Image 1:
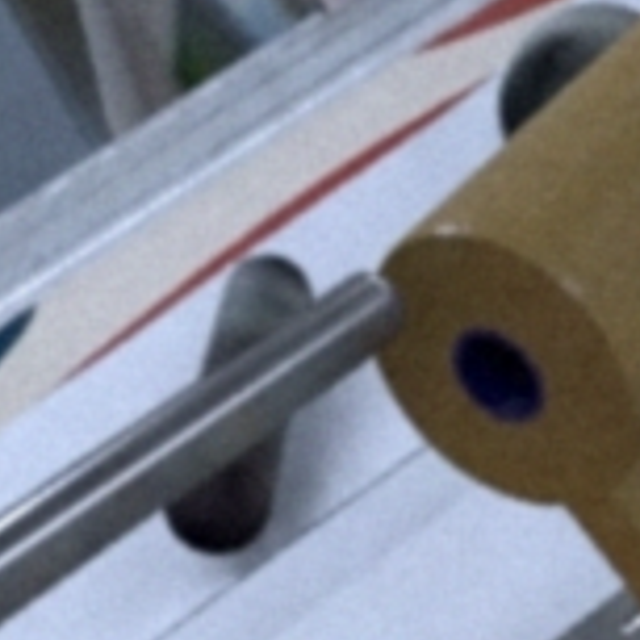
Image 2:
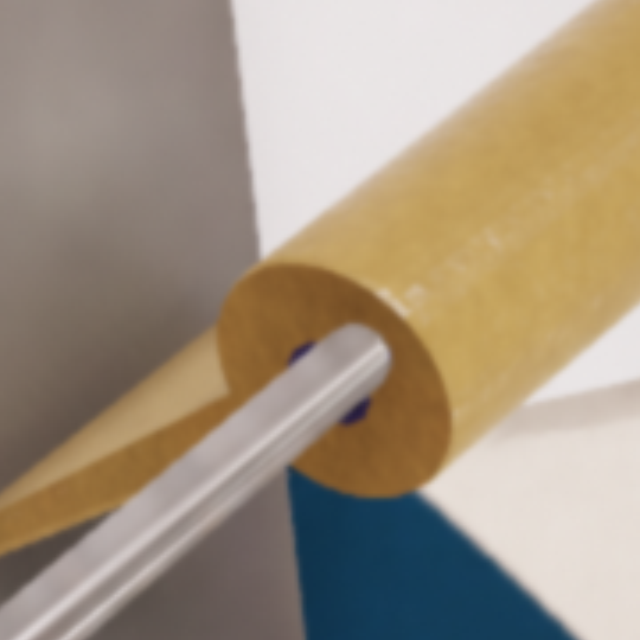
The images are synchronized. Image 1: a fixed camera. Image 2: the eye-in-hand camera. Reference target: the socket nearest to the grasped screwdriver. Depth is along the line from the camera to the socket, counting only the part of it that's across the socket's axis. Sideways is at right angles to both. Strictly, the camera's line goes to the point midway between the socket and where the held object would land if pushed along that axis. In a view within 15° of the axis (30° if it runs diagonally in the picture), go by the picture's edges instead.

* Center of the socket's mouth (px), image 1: [497, 376]
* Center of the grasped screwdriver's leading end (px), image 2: [366, 349]
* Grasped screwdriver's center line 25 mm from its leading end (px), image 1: [55, 530]
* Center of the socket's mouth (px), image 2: [328, 383]
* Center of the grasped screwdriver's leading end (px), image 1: [383, 301]
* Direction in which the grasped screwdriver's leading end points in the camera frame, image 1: [0.59, -0.58, 0.57]
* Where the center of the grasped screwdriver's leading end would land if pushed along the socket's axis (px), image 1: [404, 281]
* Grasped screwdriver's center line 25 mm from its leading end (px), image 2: [109, 566]
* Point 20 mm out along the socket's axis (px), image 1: [287, 592]
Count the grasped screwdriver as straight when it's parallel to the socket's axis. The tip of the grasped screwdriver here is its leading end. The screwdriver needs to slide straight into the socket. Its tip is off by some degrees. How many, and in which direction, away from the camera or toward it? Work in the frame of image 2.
6 degrees, away from the camera.
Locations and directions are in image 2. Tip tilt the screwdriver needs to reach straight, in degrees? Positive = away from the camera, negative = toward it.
-6°
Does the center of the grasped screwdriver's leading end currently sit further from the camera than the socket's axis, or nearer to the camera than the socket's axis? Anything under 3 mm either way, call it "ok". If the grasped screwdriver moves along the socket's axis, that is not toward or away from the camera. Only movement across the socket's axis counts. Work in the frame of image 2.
Nearer
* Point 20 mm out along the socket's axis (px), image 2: [118, 555]
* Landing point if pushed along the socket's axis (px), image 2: [389, 331]
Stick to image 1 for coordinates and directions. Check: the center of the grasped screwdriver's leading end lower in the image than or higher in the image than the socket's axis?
Higher
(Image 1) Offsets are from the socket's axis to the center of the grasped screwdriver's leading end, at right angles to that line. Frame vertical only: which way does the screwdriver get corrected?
Toward the bottom
